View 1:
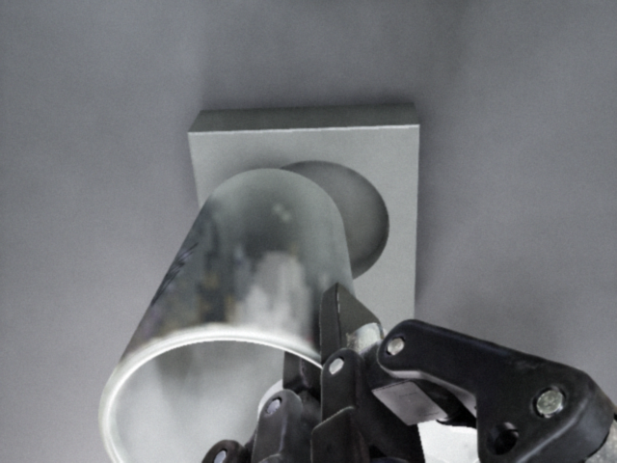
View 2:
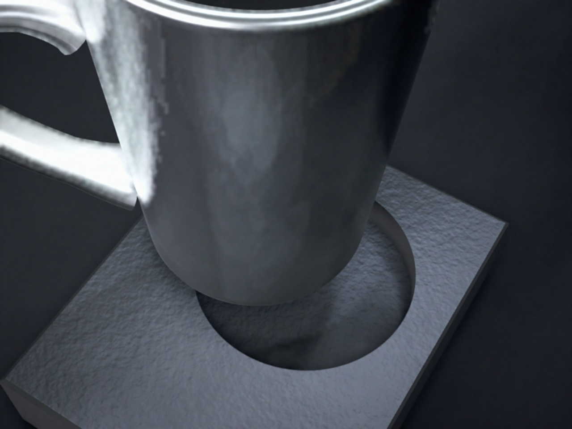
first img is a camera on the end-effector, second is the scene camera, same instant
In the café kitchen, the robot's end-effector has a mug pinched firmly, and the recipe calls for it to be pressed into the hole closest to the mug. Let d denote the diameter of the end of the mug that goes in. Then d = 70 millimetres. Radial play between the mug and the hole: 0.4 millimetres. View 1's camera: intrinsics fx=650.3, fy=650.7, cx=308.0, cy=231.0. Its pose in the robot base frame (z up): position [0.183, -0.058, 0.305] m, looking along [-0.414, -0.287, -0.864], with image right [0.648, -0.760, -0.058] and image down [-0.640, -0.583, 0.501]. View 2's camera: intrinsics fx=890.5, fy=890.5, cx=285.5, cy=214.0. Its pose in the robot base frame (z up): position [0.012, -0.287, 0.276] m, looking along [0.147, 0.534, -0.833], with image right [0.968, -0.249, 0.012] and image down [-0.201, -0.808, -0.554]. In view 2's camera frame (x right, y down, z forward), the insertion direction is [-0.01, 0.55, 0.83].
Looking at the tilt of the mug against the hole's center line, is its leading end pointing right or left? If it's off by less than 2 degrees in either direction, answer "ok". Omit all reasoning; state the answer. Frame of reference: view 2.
ok
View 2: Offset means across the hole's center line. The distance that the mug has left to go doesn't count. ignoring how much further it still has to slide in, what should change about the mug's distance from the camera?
make it closer
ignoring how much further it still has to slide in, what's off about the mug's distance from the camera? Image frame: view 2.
it's too far
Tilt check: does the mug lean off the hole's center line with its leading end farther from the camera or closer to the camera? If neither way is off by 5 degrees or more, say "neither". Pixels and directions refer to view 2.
neither
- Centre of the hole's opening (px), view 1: (316, 227)
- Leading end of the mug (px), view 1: (271, 232)
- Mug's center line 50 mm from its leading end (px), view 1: (261, 294)
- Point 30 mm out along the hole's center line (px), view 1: (312, 260)
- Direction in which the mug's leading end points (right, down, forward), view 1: [0.04, -0.50, 0.86]
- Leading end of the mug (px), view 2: (257, 212)
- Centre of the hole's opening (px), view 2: (304, 267)
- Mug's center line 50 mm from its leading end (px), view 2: (257, 111)
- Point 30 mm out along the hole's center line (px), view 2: (307, 215)
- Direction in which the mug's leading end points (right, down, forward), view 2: [-0.03, 0.54, 0.84]
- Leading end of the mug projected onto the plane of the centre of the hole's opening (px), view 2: (257, 230)
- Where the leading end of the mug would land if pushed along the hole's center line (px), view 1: (274, 221)
